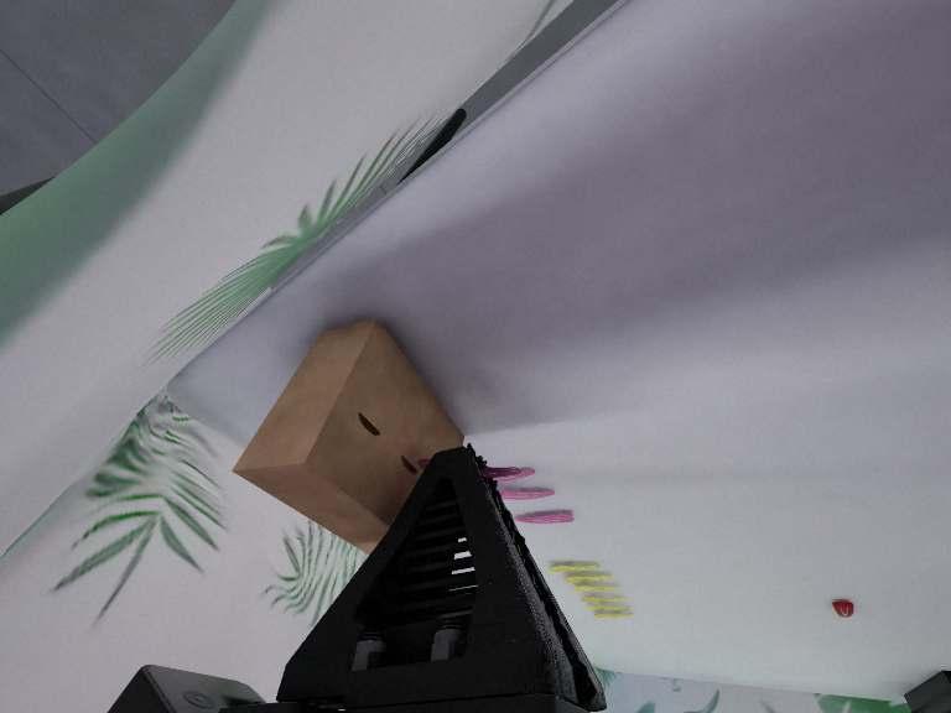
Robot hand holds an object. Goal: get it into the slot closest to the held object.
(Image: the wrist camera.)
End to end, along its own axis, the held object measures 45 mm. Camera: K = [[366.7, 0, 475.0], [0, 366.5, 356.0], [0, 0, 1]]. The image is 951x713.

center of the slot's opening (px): (409, 466)
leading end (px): (419, 466)
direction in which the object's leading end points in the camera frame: [-0.88, 0.08, 0.47]
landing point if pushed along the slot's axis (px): (411, 467)
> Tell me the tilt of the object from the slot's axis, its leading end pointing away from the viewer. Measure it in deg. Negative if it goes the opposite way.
+5
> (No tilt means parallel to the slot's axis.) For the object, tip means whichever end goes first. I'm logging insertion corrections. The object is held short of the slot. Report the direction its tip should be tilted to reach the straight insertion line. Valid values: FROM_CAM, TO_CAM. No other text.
TO_CAM
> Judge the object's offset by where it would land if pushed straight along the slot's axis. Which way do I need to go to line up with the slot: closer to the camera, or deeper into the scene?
Closer to the camera.
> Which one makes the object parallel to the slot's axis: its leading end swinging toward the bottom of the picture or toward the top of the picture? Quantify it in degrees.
down, 7°
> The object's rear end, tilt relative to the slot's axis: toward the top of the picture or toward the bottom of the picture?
down
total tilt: 9°
